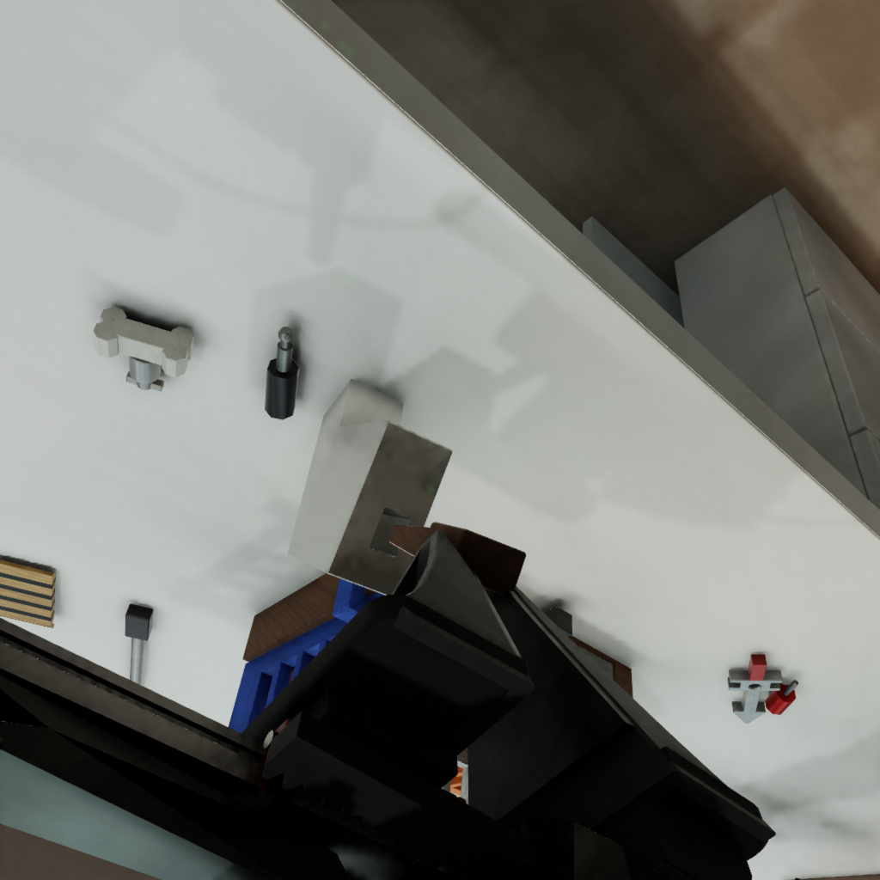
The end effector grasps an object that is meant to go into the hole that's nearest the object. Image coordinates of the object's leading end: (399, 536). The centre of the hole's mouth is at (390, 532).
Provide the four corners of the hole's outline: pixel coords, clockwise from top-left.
(384, 506), (411, 517), (395, 558), (368, 547)
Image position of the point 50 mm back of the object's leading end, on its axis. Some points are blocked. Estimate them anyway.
(470, 558)
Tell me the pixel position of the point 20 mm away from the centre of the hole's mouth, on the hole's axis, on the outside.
(412, 538)
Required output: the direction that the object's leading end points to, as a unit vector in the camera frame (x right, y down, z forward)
[-0.39, 0.00, 0.92]
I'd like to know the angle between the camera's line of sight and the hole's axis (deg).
20°
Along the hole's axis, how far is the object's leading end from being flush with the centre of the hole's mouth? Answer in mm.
18.4 mm
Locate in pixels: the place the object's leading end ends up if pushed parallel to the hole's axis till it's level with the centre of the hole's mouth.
(379, 531)
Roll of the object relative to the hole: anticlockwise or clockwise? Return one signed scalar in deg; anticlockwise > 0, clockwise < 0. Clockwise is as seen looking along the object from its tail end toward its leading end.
1
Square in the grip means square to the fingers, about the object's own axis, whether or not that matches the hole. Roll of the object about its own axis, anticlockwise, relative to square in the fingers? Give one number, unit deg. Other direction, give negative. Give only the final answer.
11
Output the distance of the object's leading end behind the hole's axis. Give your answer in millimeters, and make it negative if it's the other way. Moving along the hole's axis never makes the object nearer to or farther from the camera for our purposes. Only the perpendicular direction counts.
-3.5
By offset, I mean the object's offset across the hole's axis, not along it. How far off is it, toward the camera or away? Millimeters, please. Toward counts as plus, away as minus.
+3.5 mm
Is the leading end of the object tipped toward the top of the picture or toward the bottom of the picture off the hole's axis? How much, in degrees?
Up, 1°
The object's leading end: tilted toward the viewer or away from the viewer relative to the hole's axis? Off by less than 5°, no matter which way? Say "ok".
ok
